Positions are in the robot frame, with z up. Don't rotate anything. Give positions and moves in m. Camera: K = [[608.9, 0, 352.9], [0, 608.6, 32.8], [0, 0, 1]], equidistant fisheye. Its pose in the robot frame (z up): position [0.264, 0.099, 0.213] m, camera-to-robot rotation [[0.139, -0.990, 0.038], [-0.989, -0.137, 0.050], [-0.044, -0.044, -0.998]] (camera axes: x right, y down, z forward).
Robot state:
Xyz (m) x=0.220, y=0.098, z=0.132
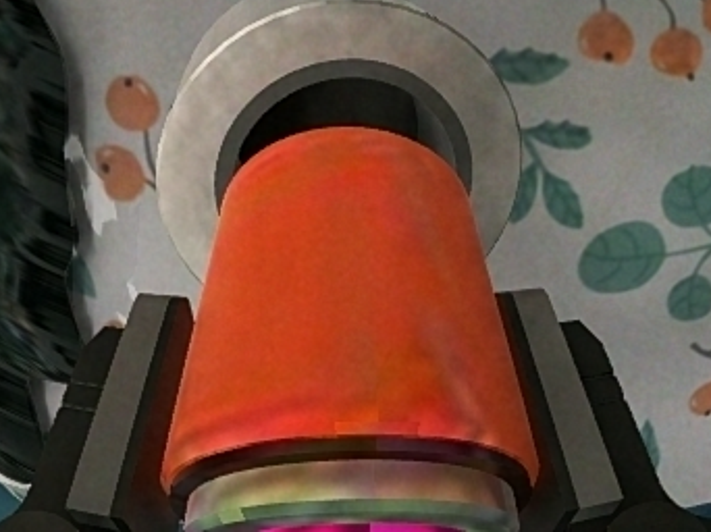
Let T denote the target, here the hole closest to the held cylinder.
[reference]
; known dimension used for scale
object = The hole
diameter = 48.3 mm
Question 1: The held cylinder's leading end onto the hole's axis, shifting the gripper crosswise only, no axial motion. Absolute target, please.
x=0.218, y=0.094, z=0.131
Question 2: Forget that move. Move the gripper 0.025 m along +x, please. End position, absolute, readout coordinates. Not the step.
x=0.245, y=0.098, z=0.132
